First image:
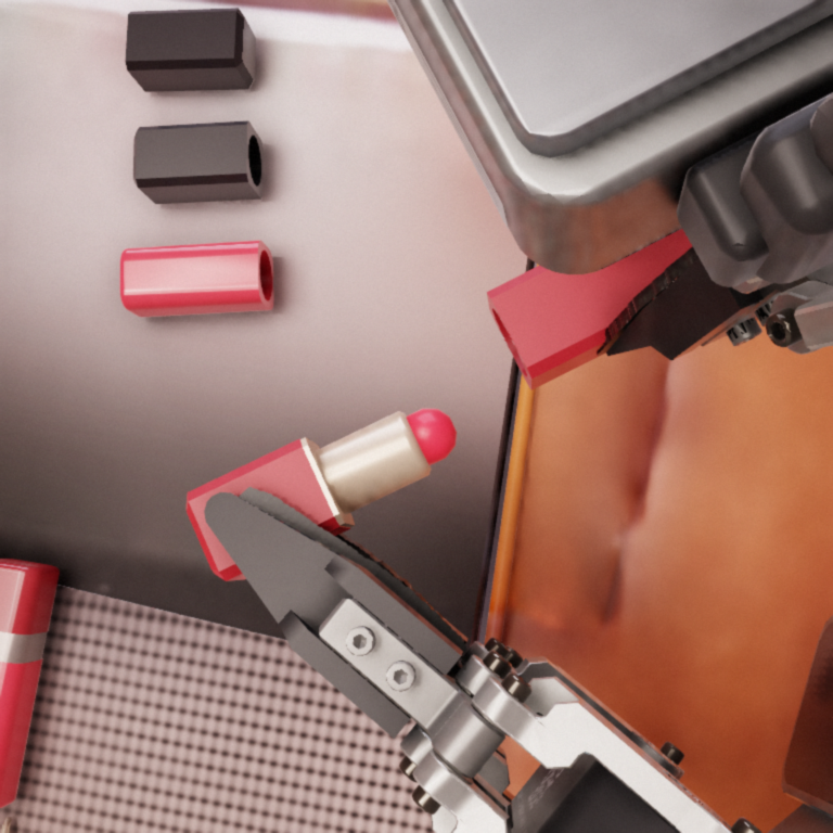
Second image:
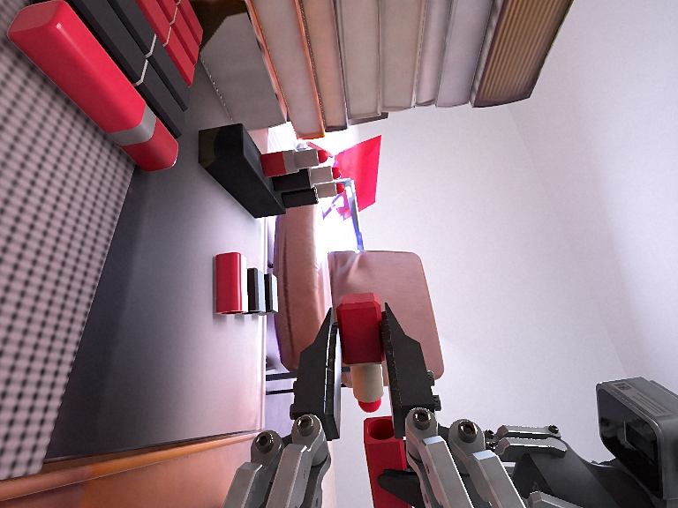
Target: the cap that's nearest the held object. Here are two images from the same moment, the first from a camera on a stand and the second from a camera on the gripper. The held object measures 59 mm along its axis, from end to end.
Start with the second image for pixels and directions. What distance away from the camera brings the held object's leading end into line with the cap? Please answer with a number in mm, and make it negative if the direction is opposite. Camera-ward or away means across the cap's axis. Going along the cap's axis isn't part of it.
9.5
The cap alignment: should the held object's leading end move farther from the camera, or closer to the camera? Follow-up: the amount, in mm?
Farther, 9.5 mm
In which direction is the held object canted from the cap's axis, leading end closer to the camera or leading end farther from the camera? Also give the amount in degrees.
Closer, 1°
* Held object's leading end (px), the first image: (452, 424)
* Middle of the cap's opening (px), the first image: (509, 342)
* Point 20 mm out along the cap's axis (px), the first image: (426, 384)
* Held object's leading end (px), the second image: (370, 409)
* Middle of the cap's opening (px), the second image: (382, 428)
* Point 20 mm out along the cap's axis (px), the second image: (377, 395)
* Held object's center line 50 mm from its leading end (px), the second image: (359, 316)
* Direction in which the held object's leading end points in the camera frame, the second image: [0.12, 0.98, 0.14]
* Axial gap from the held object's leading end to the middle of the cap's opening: 18.8 mm
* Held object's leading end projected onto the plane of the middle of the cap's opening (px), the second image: (375, 442)
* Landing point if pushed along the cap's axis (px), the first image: (530, 385)
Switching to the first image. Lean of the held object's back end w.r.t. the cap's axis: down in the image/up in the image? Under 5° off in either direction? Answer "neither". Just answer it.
neither
